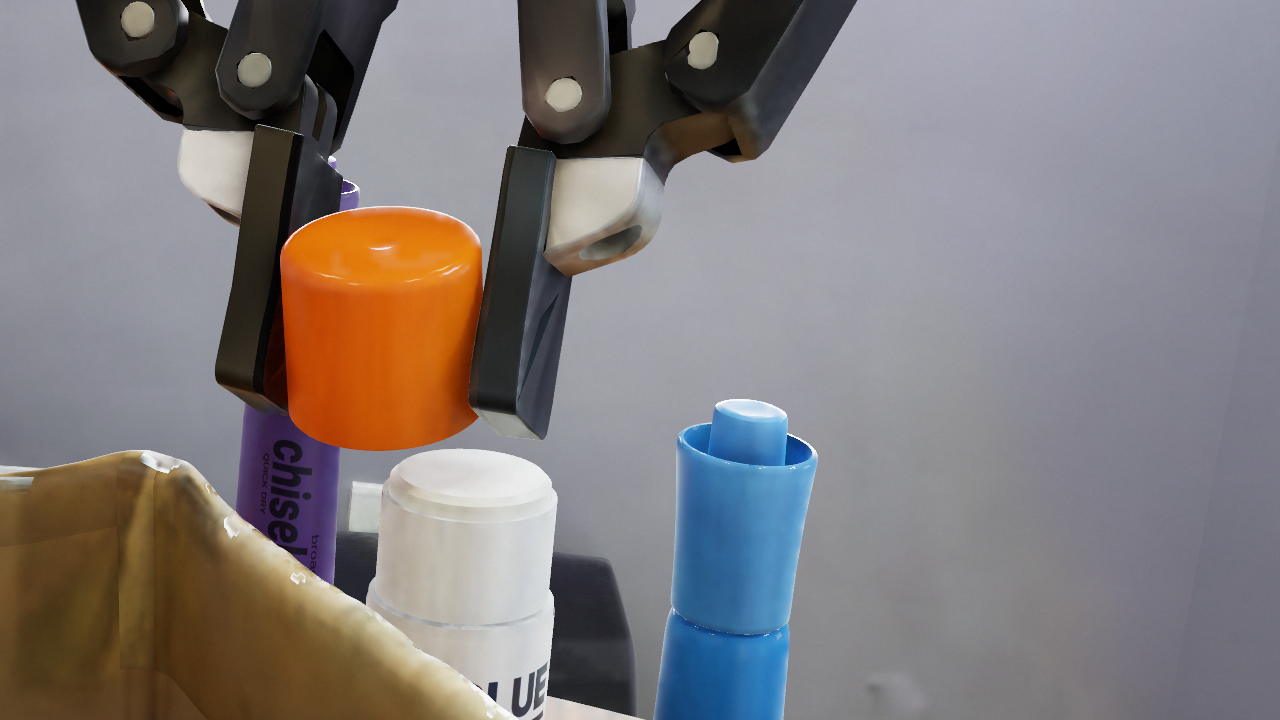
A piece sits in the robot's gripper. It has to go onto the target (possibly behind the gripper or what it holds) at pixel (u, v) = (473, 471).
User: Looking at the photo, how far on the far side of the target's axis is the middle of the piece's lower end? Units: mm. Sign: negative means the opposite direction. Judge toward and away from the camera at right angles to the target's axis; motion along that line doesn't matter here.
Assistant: +2.2
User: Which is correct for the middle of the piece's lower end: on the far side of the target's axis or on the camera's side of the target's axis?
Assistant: far side
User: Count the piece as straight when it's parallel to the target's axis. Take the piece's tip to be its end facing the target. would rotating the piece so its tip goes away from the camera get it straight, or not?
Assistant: no
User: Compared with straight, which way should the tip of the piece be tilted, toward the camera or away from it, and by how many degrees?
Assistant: Toward the camera, 10°
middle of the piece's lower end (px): [387, 405]
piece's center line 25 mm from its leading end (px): [376, 242]
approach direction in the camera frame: [-0.09, 0.95, 0.29]
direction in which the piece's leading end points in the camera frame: [0.02, 0.89, 0.45]
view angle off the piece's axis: 63°
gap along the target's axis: 8.2 mm
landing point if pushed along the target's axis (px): [384, 460]
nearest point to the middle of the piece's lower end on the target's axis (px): [477, 416]
